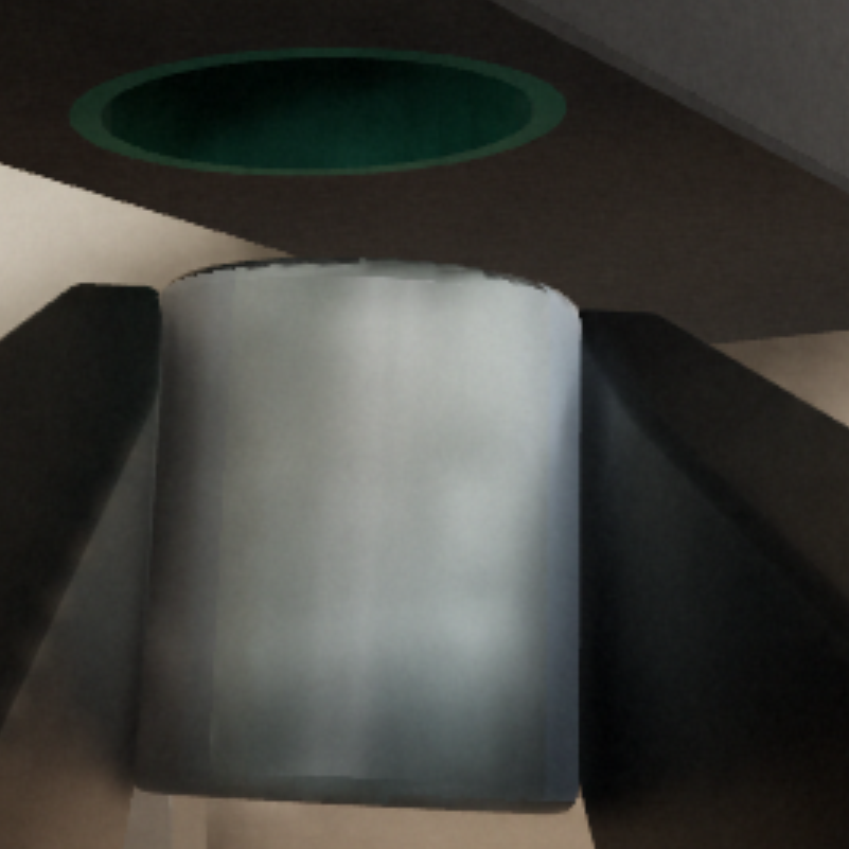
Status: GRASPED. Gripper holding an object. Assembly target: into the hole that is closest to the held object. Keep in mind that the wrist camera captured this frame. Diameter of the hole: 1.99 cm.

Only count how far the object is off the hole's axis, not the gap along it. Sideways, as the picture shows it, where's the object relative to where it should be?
Too far right
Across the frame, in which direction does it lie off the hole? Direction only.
right
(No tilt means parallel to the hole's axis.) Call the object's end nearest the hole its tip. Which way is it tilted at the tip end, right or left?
right
